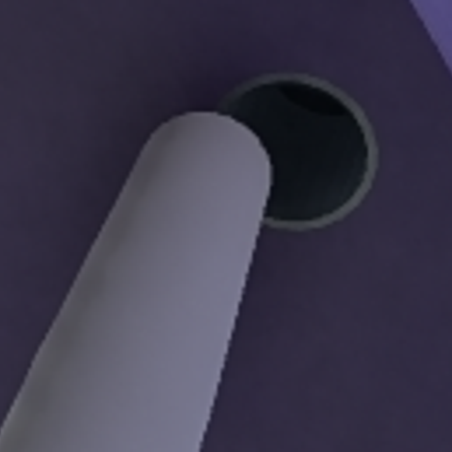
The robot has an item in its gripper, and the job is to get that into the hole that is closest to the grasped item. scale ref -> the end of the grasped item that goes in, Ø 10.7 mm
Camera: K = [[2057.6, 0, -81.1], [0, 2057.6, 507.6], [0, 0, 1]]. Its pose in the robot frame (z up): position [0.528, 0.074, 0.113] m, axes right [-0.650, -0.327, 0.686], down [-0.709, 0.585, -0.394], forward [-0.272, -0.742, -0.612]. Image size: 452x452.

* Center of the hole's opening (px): (289, 153)
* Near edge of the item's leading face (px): (232, 109)
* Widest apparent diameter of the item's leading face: 124 px
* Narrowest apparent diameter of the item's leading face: 112 px
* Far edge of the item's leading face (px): (186, 213)
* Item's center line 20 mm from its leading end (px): (161, 286)
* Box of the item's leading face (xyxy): [148, 105, 270, 218]
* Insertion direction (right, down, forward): [0.33, -0.58, 0.74]
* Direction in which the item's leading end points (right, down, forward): [0.27, -0.56, 0.79]
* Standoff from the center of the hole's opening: 2.9 mm
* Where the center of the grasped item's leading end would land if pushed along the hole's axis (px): (217, 144)
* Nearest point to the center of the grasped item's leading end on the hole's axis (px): (282, 170)
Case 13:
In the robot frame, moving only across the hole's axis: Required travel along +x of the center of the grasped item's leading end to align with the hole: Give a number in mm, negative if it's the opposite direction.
-3.6
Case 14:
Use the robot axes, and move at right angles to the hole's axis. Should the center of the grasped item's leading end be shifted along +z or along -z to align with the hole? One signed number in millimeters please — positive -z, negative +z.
-4.2
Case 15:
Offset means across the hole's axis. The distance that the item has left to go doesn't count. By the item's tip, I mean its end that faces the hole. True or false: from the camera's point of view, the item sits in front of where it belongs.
False
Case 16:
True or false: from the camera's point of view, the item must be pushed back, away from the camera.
False
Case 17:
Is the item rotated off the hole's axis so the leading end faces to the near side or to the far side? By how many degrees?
4 degrees to the far side
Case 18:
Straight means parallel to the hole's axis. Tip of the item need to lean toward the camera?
Yes
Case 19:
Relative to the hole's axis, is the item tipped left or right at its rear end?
Right
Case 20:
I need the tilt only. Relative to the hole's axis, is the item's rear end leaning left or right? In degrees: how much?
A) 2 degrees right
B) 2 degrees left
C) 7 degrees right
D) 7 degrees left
A
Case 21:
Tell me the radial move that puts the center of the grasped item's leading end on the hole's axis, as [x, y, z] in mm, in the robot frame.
[-3.6, 0.0, 4.2]
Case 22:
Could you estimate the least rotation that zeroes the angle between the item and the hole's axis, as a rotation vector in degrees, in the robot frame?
[-4, 0, 0]
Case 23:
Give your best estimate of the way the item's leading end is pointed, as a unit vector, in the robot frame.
[0.00, -1.00, -0.07]
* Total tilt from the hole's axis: 4 degrees
